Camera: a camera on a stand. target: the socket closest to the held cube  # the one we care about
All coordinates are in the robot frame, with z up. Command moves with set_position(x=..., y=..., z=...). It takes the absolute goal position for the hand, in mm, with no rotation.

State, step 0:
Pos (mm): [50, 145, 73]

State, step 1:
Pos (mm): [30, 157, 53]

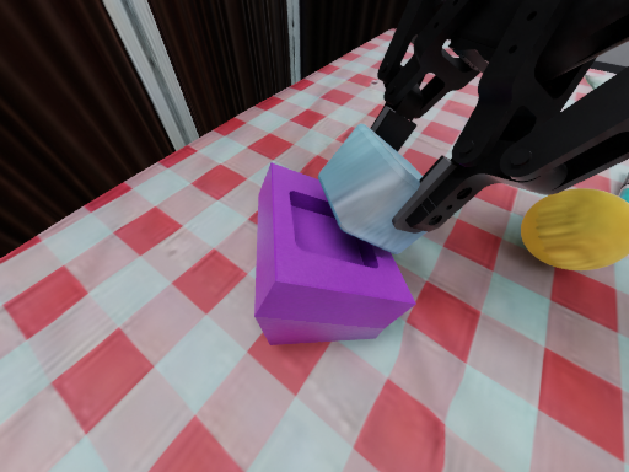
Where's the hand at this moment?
[30, 157, 53]

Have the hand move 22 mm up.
set_position(x=30, y=157, z=75)
